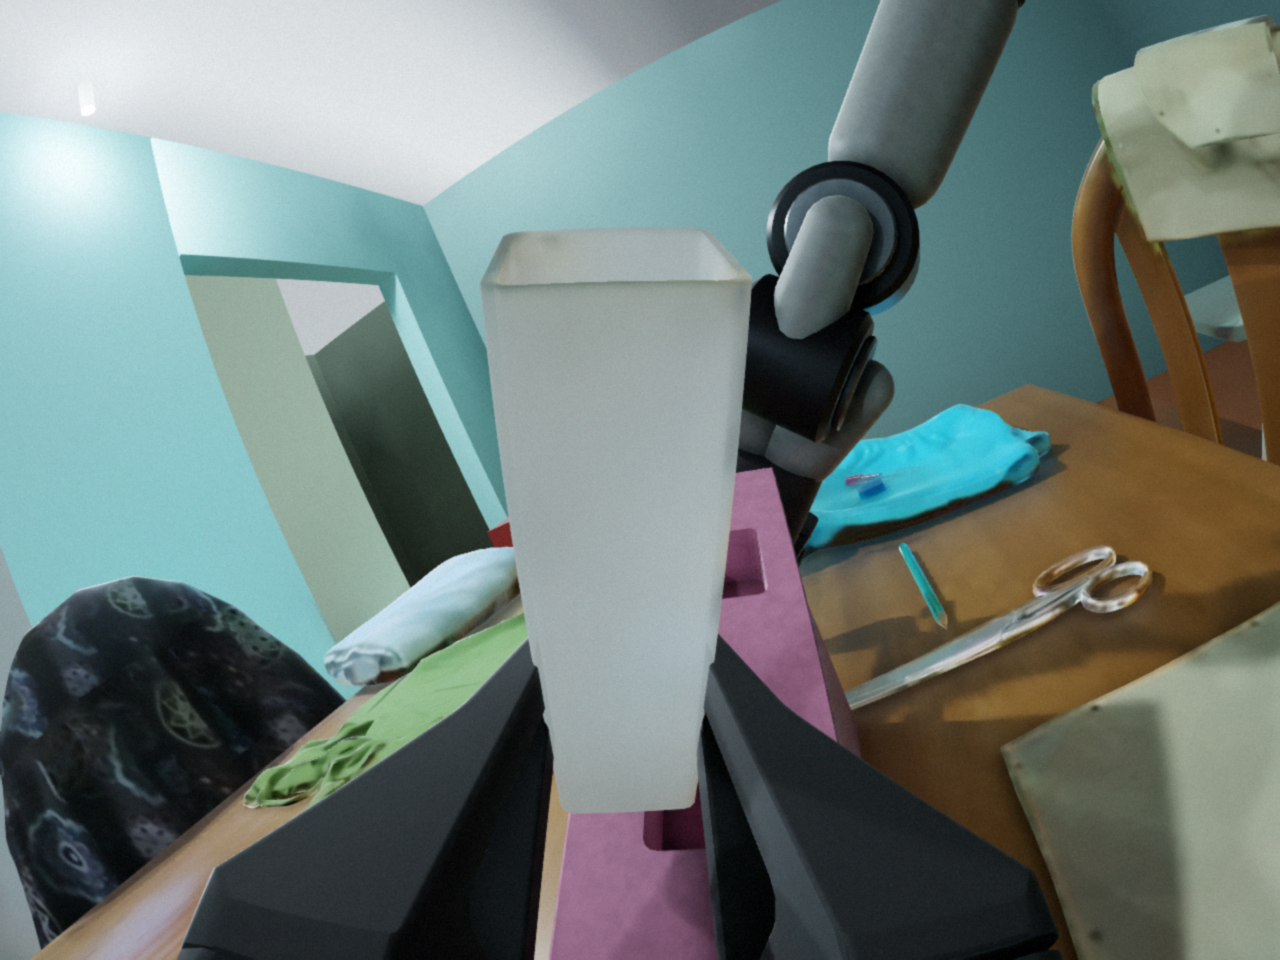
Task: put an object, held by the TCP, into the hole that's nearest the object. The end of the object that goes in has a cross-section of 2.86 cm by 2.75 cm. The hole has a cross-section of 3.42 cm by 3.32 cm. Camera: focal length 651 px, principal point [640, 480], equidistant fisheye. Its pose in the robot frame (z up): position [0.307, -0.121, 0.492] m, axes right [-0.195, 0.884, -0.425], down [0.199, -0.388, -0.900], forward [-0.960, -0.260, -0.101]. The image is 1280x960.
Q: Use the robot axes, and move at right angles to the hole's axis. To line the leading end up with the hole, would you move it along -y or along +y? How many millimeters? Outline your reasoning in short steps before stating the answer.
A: Move right ≈ 18.4 mm, along [-0.31, 0.93, -0.17]
Move to the far side ≈ -7.7 mm, along [-0.89, -0.23, 0.39]
y: 18.4 × 0.93 + -7.7 × -0.23 = 18.9 mm
Final answer: +y, 18.9 mm
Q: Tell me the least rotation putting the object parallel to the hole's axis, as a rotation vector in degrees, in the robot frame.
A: [11, -4, -3]
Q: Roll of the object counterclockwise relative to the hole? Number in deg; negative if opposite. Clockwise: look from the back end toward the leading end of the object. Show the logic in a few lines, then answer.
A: Across its leading end, its midline runs from [560, 760] to [687, 752]
Matched to the hole, that would run from [560, 754] to [688, 759]
So it's rolled about 7° counterclockwise
Final answer: 7
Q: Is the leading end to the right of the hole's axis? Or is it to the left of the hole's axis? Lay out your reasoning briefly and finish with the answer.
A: Leading end at [624, 757], hole at [720, 780]
Gap along the axis ≈ 8.2 mm
Pushed straight in, it lands at [632, 778]
Its miss has a component of 84.1 px left
Scale that way ≈ 4.57 px/mm
Offset = 84.1 / 4.57 = 18.4 mm
Final answer: Left
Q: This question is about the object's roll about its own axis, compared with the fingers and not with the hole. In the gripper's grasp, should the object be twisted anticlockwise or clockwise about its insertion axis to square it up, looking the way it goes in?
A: Clockwise
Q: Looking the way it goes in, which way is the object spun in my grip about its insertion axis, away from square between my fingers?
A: Counterclockwise
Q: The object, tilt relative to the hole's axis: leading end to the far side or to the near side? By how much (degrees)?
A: Far side, 7 degrees
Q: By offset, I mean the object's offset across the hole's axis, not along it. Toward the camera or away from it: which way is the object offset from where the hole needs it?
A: Away
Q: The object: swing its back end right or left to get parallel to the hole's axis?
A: Left
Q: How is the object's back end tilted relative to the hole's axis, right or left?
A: Right
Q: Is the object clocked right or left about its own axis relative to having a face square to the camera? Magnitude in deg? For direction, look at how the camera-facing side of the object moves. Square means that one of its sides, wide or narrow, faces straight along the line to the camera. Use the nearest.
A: Right, 2 degrees
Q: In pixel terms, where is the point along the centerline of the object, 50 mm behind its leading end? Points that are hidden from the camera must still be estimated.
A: [618, 591]
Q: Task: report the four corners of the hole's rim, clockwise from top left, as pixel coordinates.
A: [648, 728], [788, 712], [806, 838], [642, 854]
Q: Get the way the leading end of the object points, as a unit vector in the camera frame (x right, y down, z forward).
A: [0.00, 0.83, 0.56]
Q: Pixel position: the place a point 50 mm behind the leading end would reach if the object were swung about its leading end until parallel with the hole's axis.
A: [559, 580]
